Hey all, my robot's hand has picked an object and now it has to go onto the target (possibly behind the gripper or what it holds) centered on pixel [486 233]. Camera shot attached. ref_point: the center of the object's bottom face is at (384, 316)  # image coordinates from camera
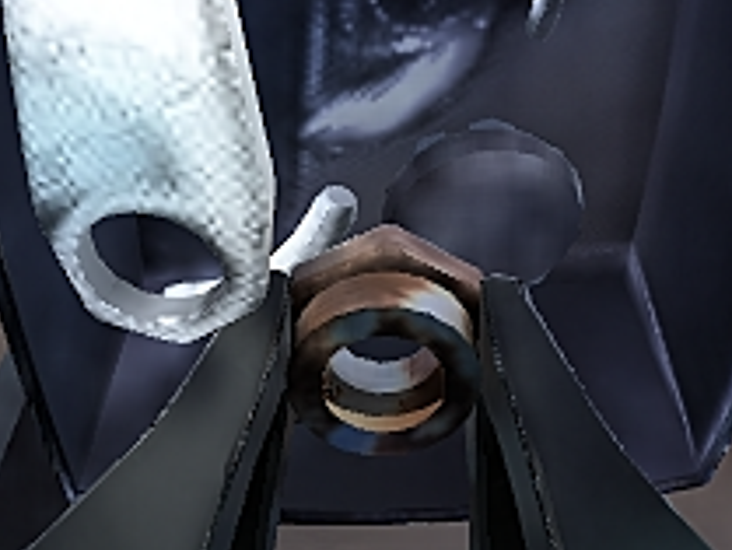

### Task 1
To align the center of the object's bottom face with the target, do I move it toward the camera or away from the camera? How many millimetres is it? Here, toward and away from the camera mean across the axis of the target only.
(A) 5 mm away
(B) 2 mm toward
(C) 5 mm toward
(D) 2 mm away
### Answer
A
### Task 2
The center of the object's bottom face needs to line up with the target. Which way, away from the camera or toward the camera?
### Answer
Away
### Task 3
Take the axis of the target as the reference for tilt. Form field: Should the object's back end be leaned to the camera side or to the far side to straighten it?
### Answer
The back end should be leaned 15° to the far side.
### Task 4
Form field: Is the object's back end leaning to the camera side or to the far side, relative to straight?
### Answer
The back end leans 15° to the camera side.
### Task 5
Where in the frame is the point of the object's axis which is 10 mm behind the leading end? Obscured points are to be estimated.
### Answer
(383, 357)
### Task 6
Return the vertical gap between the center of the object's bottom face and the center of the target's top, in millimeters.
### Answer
20
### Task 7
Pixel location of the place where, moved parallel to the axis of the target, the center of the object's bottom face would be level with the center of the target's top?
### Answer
(380, 223)
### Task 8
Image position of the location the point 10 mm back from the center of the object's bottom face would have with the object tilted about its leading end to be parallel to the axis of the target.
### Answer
(386, 373)
